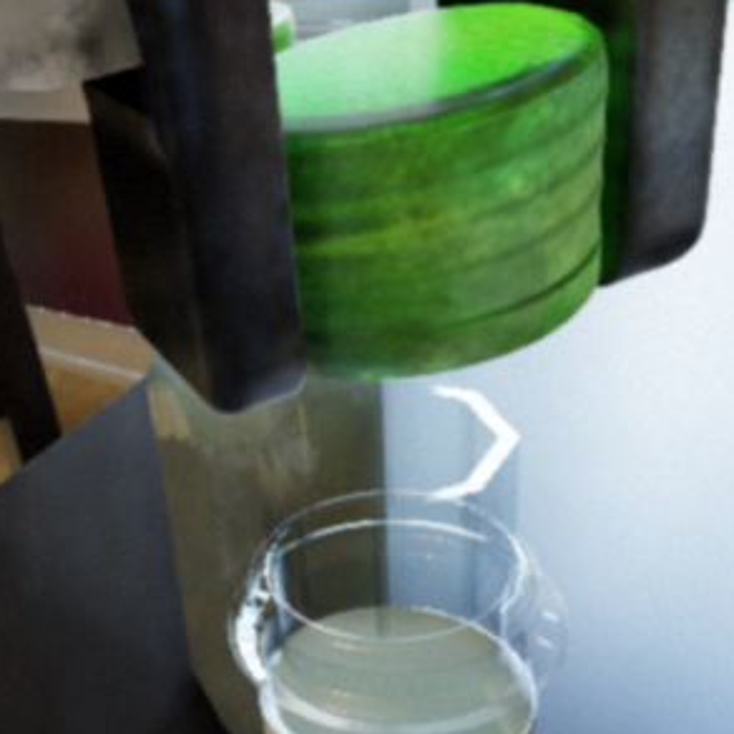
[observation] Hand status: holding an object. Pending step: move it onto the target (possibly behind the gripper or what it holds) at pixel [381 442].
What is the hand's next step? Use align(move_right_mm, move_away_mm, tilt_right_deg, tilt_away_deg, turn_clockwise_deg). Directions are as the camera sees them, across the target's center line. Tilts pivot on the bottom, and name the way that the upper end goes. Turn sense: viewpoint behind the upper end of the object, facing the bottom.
align(-1.8, 1.1, 1, 0, 0)

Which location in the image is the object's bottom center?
(400,294)

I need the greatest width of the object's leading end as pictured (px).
374 px

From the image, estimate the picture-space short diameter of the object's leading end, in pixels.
156 px

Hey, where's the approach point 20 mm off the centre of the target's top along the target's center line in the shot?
(373,225)

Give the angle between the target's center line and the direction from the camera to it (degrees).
56 deg

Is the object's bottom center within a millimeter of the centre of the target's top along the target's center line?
no

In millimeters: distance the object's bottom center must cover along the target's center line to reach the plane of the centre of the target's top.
15 mm

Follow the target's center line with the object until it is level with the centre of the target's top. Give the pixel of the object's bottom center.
(404,447)

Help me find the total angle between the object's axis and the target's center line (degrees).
1 deg
